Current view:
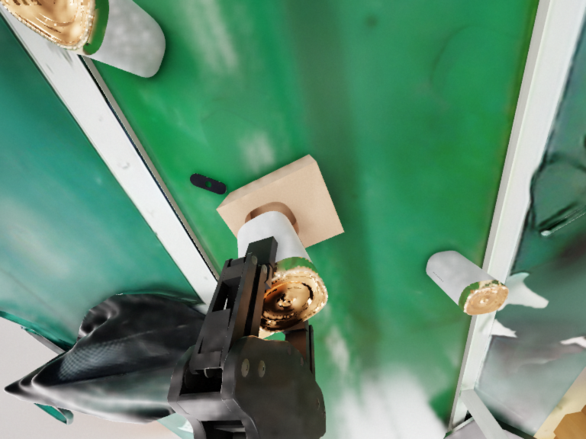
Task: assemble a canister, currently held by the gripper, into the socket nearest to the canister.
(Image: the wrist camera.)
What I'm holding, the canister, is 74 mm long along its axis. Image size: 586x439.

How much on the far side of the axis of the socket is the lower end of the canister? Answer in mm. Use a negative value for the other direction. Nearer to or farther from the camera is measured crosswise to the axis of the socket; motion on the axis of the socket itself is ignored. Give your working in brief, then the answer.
Leading end at [267, 236], socket at [272, 226]
Gap along the axis ≈ 24.3 mm
Pushed straight in, it lands at [269, 224]
Its miss has a component of 2.2 px toward the camera
Scale that way ≈ 0.85 px/mm
Offset = 2.2 / 0.85 = 2.6 mm
Final answer: -2.6

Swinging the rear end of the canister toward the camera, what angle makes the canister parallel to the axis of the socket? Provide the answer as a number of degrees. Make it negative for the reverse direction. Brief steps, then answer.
Leading end at [267, 236]
50 mm back along its center line: [279, 275]
If it were straight, that would be at [262, 273]
The difference has a component of 1.3 px away from the camera
At about 1.12 px/mm, that's 1.3 / 1.12 = 1.2 mm
Its rear end leans asin(1.2 / 50) = 1° that way, so its leading end points toward the camera
Final answer: +1

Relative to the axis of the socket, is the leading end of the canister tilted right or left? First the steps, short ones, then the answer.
Leading end at [267, 236]
50 mm back along its center line: [279, 275]
If it were straight, that would be at [262, 273]
The difference has a component of 17.1 px right
At about 1.44 px/mm, that's 17.1 / 1.44 = 11.9 mm
Its rear end leans asin(11.9 / 50) = 14° that way, so its leading end points left
Final answer: Left
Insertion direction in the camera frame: [-0.05, -0.43, 0.90]
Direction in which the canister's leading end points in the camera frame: [-0.27, -0.47, 0.84]
